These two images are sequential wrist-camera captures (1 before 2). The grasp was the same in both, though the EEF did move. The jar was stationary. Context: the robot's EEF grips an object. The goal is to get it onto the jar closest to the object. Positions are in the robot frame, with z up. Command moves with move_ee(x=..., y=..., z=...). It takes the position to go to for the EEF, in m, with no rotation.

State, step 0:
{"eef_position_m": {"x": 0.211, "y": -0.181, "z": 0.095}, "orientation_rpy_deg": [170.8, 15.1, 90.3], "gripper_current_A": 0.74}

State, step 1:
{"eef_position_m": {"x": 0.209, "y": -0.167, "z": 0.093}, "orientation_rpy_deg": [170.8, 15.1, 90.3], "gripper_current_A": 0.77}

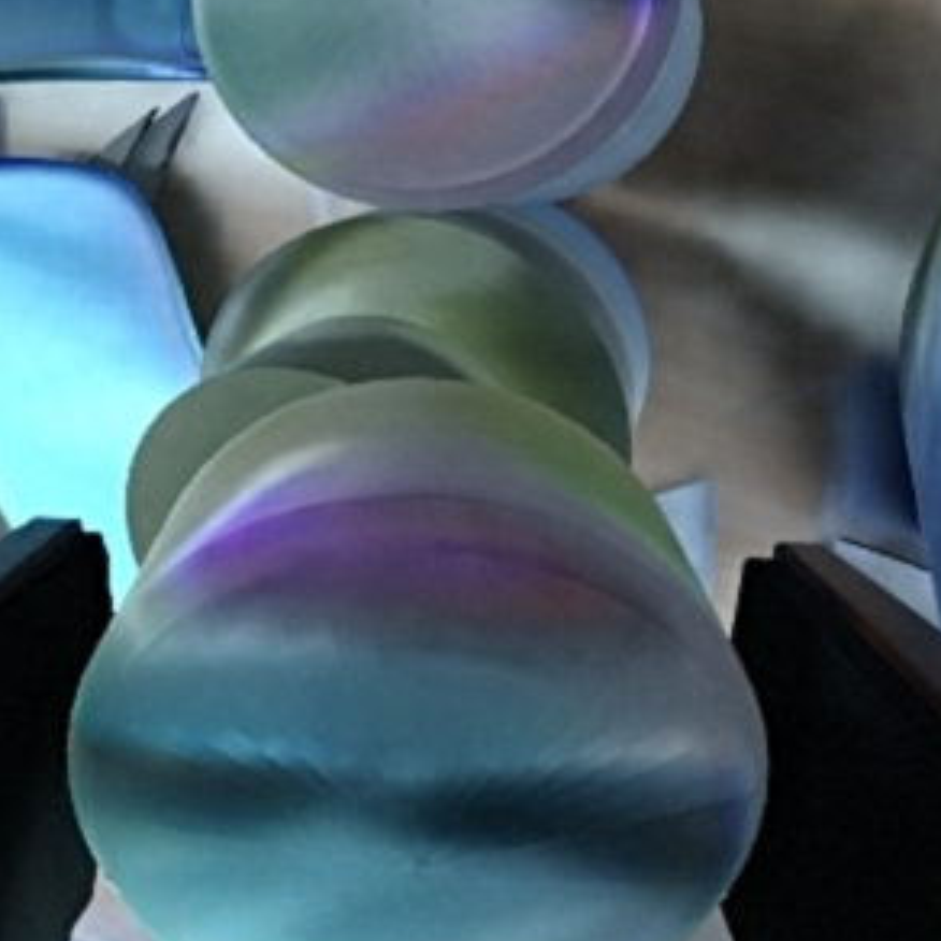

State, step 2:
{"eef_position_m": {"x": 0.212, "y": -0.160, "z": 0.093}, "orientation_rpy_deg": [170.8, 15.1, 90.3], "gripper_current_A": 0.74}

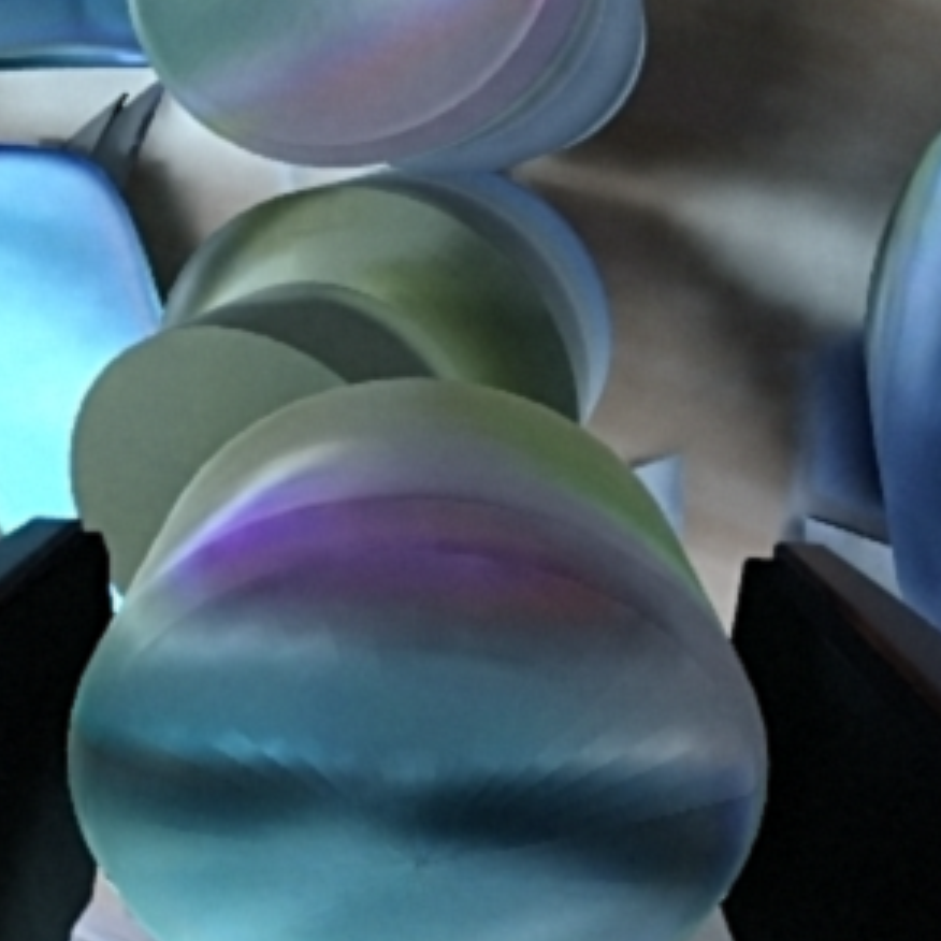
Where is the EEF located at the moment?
{"x": 0.212, "y": -0.160, "z": 0.093}
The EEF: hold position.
move_ee(x=0.212, y=-0.160, z=0.093)
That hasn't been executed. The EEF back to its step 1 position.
move_ee(x=0.209, y=-0.167, z=0.093)
